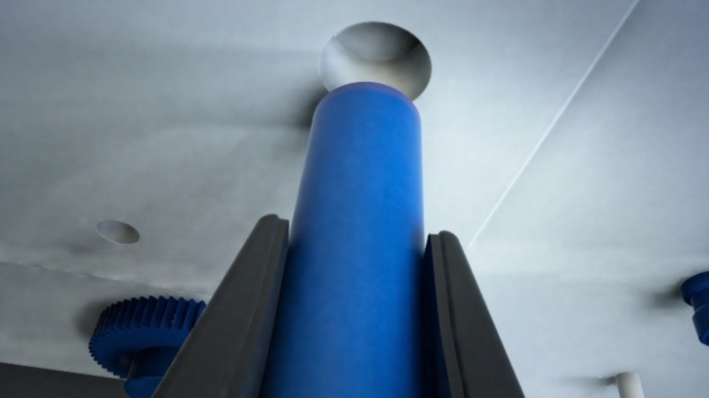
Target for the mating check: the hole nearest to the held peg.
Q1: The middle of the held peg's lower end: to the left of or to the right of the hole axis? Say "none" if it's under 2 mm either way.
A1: none
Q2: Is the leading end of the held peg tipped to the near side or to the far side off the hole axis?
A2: far side
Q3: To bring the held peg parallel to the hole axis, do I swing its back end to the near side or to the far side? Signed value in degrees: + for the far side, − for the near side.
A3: 6
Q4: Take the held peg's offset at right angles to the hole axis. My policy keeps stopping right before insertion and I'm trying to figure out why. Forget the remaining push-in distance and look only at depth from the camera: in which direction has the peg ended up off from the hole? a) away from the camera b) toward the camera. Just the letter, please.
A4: a
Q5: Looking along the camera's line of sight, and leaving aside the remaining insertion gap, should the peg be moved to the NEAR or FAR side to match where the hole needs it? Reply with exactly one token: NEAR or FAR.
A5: NEAR
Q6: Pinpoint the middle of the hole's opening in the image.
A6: (374, 70)
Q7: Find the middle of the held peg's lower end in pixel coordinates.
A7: (367, 125)
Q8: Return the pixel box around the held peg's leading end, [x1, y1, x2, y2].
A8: [313, 79, 421, 166]
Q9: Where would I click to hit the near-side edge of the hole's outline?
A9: (378, 22)
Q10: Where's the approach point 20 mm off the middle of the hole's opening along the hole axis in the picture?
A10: (367, 169)
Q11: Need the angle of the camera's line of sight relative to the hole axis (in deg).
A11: 38
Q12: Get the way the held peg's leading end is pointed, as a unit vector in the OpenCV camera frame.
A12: [0.06, -0.69, 0.72]
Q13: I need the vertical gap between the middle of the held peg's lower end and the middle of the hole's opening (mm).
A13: 8.0
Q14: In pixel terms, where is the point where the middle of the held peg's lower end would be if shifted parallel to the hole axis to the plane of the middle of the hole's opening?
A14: (370, 90)
